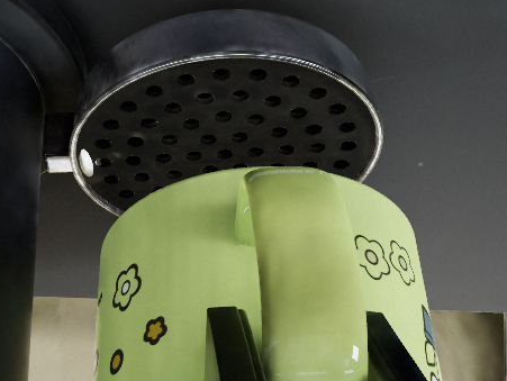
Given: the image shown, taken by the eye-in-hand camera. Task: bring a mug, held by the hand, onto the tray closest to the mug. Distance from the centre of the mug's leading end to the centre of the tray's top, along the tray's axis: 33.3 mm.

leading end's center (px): [255, 258]
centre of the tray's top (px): [211, 159]
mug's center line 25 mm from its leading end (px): [260, 341]
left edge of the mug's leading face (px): [102, 265]
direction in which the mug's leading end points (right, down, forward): [0.01, -0.84, 0.54]
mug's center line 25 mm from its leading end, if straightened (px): [261, 344]
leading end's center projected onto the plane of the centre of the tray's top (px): [248, 155]
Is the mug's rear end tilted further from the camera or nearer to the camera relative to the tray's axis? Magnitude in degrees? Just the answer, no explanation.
nearer, 4 degrees
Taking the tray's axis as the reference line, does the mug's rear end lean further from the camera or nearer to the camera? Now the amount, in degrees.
nearer, 4 degrees
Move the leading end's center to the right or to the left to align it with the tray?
left
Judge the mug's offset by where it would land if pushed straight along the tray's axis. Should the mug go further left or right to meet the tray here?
left
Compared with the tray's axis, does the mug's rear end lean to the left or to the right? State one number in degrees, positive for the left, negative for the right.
+1
